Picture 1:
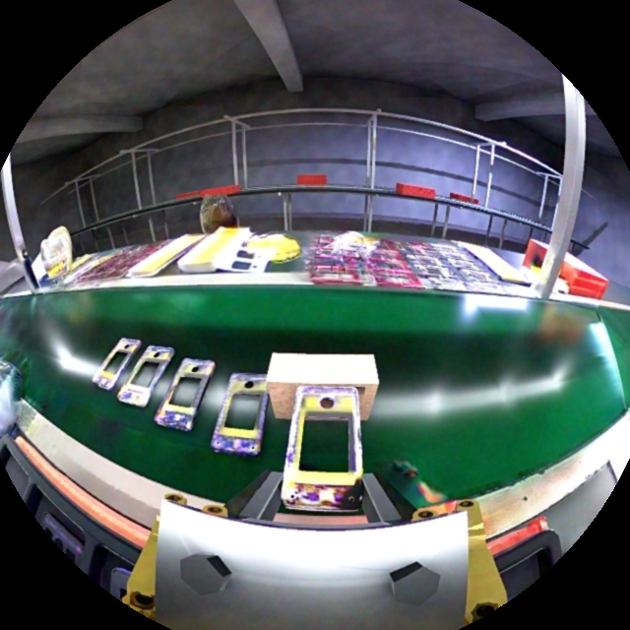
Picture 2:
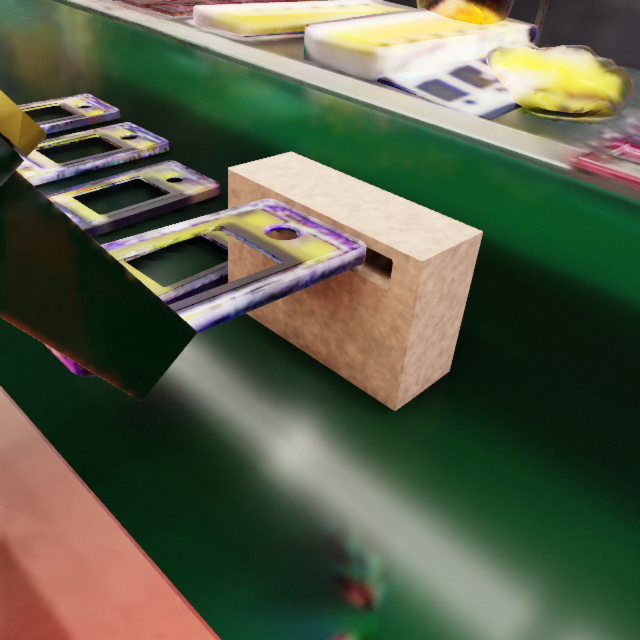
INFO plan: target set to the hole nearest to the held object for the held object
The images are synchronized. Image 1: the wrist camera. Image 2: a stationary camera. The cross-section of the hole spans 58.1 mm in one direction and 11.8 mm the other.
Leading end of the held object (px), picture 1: (327, 388)
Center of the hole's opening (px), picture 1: (332, 390)
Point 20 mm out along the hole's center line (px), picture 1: (332, 409)
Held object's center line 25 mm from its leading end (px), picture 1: (326, 412)
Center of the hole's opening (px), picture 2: (329, 244)
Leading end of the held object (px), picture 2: (317, 227)
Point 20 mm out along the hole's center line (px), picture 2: (289, 260)
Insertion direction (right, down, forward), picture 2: [0.70, -0.35, 0.63]
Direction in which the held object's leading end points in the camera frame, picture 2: [0.72, -0.33, 0.61]
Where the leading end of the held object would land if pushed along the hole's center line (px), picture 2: (321, 226)
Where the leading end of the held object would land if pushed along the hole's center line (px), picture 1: (327, 387)
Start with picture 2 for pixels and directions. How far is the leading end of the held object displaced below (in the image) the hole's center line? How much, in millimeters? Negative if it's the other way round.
-7.2
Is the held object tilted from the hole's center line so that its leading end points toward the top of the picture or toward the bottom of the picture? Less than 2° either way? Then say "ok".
ok
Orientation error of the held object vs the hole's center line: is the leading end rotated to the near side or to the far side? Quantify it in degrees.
Near side, 1°
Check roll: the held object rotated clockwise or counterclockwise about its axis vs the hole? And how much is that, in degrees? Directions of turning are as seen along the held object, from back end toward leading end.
Counterclockwise, 1°
